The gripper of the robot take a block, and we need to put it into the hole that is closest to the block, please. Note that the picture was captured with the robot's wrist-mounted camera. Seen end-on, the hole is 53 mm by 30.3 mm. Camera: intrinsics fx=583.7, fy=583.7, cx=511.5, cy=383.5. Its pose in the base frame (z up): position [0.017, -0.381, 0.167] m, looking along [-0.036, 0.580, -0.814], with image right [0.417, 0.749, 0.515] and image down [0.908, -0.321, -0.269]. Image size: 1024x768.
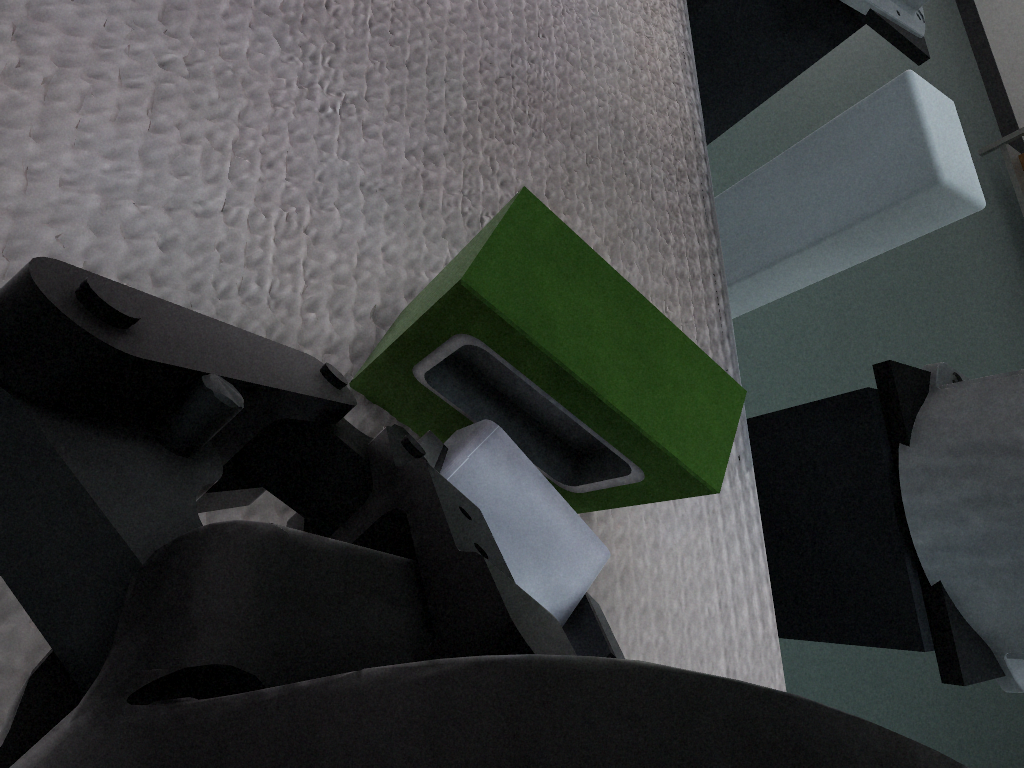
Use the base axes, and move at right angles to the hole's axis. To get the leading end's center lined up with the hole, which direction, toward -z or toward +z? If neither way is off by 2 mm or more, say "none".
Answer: +z
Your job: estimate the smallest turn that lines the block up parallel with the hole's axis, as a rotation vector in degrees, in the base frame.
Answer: [-4, -3, 13]
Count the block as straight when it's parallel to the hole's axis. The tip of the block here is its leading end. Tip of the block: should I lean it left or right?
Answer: Left.
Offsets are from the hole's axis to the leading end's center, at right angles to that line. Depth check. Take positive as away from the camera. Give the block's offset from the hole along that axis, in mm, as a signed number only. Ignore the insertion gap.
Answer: +17.4
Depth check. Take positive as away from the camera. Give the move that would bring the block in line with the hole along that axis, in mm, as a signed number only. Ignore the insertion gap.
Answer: -17.4
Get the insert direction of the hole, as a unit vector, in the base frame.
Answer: [-0.54, 0.84, 0.00]
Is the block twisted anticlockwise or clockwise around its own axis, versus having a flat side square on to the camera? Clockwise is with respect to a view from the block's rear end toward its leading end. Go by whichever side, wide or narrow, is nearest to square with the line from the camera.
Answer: clockwise
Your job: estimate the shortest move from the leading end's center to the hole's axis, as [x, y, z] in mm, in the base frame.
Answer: [-12.8, -8.1, 12.2]
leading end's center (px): (529,492)
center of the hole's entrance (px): (525,423)
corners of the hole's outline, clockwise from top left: (418,377), (471,339), (639,473), (566,488)
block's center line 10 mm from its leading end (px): (507,520)
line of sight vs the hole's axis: 62°
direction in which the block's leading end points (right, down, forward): [0.61, -0.63, 0.49]
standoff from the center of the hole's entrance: 0.0091 m
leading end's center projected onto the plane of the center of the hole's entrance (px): (542,464)
